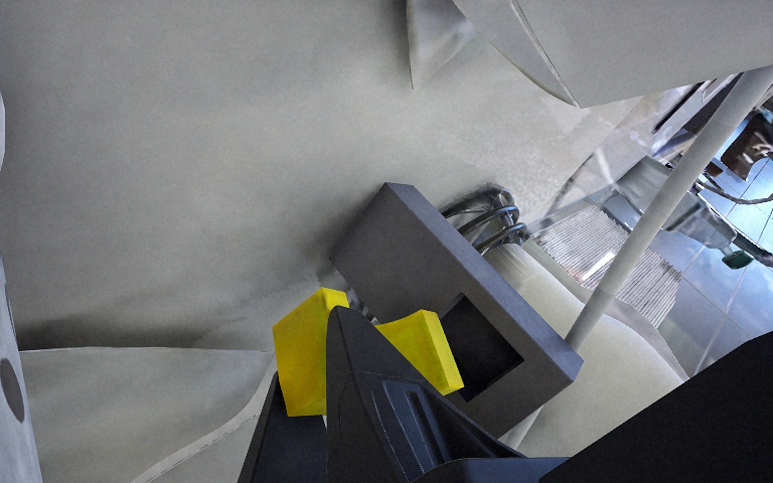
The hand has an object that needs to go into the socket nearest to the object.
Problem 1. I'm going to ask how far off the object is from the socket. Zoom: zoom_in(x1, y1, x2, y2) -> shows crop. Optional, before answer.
zoom_in(250, 163, 570, 483)
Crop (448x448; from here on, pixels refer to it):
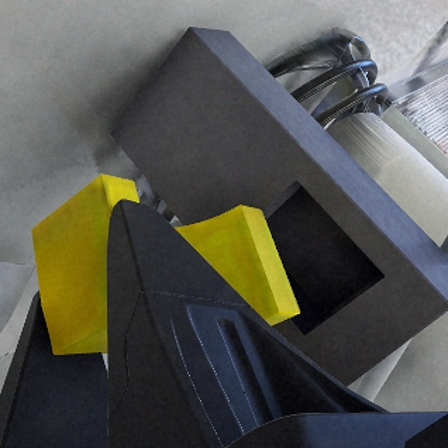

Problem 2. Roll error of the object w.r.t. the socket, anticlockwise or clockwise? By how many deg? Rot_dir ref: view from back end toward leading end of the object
10.8° clockwise

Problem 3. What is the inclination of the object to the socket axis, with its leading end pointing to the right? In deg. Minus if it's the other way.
+11.8

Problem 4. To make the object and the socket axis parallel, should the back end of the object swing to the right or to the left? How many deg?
11.8° right

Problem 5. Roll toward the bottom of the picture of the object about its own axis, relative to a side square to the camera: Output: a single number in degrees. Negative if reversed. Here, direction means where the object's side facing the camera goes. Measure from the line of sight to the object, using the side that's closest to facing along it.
-28.2

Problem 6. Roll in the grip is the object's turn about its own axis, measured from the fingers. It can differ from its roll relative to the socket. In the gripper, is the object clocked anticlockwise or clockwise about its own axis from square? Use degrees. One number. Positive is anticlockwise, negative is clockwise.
-10.5

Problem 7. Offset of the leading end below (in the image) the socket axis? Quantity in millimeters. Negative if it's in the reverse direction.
+4

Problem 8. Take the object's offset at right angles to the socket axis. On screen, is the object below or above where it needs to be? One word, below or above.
below

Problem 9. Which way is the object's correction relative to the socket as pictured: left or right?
Right

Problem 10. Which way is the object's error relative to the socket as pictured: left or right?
Left

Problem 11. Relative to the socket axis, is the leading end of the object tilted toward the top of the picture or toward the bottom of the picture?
Down

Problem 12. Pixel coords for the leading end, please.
(243, 278)

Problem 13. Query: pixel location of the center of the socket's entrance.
(301, 259)

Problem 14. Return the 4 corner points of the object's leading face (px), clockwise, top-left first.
(195, 249), (260, 206), (301, 312), (226, 351)

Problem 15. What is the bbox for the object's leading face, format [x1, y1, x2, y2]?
[195, 206, 301, 351]

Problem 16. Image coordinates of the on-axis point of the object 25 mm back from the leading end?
(186, 273)

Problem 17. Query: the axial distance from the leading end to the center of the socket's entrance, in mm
14
